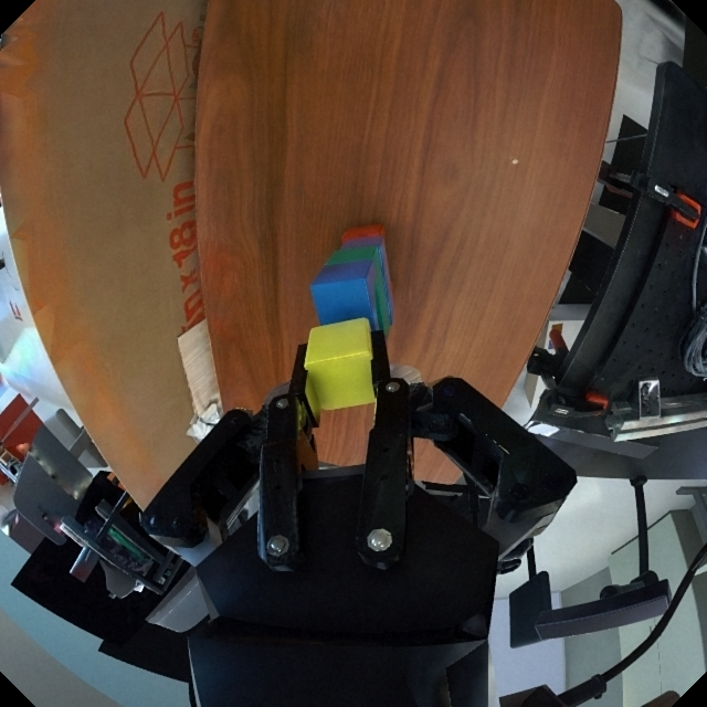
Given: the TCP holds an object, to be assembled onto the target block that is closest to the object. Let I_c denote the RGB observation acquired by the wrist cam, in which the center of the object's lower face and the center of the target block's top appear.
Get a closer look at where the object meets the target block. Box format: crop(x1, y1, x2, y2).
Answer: crop(220, 240, 400, 420)
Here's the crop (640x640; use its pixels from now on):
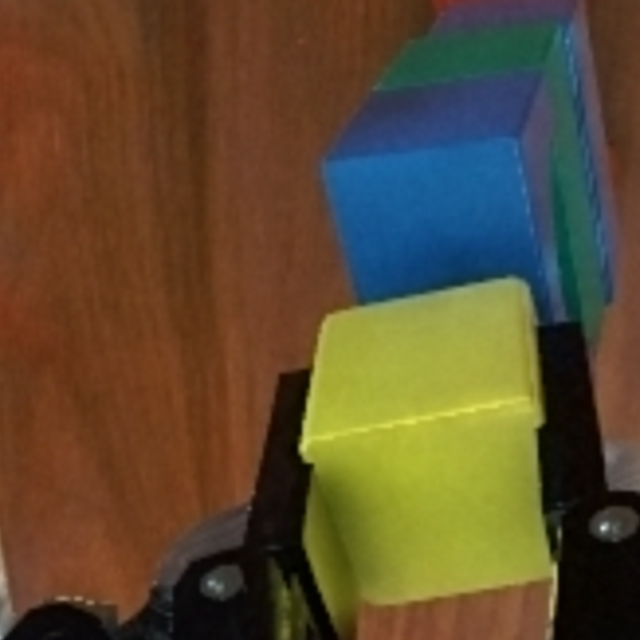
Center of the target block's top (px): [459, 336]
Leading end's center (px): [447, 376]
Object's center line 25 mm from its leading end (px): [445, 489]
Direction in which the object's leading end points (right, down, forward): [-0.01, -0.58, 0.81]
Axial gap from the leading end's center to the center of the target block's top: 9.6 mm
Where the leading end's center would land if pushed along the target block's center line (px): [459, 340]
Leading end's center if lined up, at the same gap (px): [447, 372]
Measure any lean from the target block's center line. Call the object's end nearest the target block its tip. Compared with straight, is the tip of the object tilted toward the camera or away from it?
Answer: The tip is tilted 3° away from the camera.
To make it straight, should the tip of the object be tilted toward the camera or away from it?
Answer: The tip should be tilted 3° toward the camera.
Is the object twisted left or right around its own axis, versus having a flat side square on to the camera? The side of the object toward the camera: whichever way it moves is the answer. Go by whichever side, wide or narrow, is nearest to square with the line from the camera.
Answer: Left
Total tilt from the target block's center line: 10°
